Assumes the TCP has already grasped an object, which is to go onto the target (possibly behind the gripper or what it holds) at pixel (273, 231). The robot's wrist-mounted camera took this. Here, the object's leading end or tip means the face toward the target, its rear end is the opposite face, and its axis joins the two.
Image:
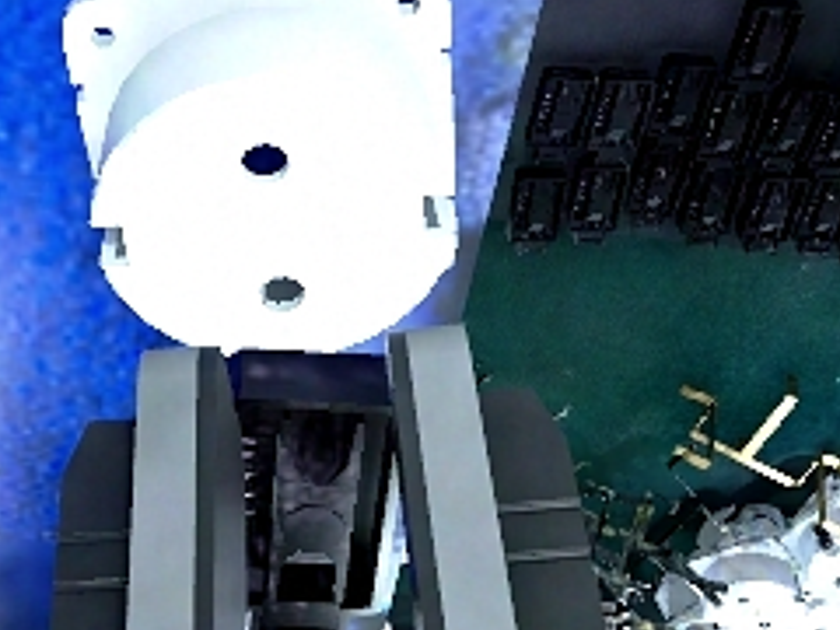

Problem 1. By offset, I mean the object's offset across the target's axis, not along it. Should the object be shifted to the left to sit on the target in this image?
Yes

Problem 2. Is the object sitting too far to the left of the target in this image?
No

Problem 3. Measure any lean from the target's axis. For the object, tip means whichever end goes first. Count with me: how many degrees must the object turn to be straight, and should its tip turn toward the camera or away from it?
5 degrees, toward the camera.

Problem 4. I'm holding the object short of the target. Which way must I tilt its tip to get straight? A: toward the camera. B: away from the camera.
A

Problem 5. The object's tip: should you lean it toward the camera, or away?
toward

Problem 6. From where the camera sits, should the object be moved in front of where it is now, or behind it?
in front

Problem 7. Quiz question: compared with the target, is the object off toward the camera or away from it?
Away from it
